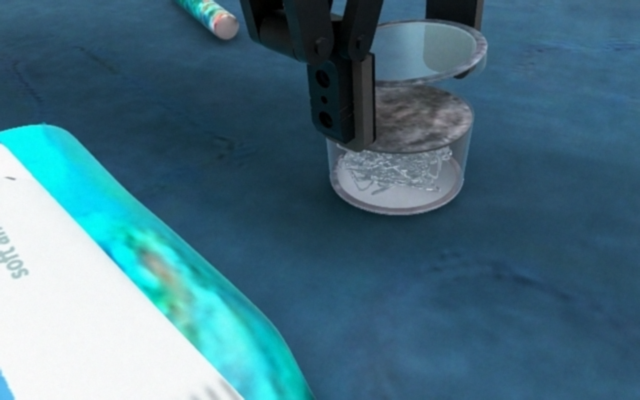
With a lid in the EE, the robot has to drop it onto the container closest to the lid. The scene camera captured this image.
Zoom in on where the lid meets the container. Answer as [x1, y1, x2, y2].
[190, 0, 510, 320]
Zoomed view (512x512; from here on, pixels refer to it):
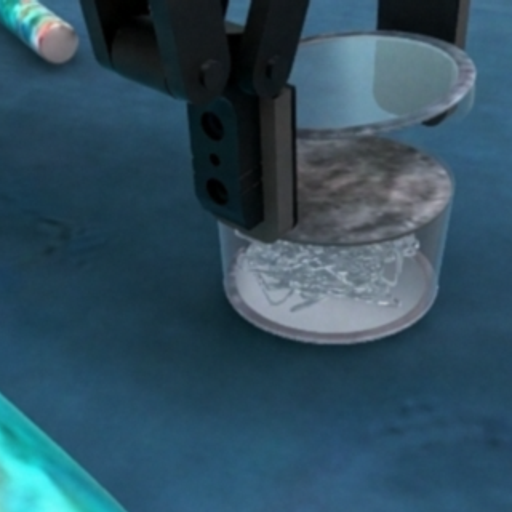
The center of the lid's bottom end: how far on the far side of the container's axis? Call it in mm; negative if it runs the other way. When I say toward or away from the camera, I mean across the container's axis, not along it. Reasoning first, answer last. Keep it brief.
Leading end at (342, 102), container at (332, 182)
Gap along the axis ≈ 19.4 mm
Pushed straight on, it lands at (339, 175)
Its miss has a component of 7.0 px farther from the camera
Scale that way ≈ 1.92 px/mm
Offset = 7.0 / 1.92 = 3.6 mm
Answer: 3.6
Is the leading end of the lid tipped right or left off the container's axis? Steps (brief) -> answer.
Leading end at (342, 102)
10 mm back along its center line: (339, 61)
If it were straight, that would be at (344, 61)
The difference has a component of 4.2 px left
At about 4.38 px/mm, that's 4.2 / 4.38 = 1.0 mm
Its back end leans asin(1.0 / 10) = 6° that way, so its leading end points right
Answer: Right
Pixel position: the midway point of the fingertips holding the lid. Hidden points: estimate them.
(338, 157)
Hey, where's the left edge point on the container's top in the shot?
(214, 179)
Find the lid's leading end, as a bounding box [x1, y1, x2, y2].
[216, 53, 473, 161]
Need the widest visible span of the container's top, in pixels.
241 px
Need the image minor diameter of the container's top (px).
114 px
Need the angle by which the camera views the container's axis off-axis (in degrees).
62°
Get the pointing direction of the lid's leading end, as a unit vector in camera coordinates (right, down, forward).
[0.14, 0.80, 0.58]
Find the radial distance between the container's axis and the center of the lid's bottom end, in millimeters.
3.9 mm
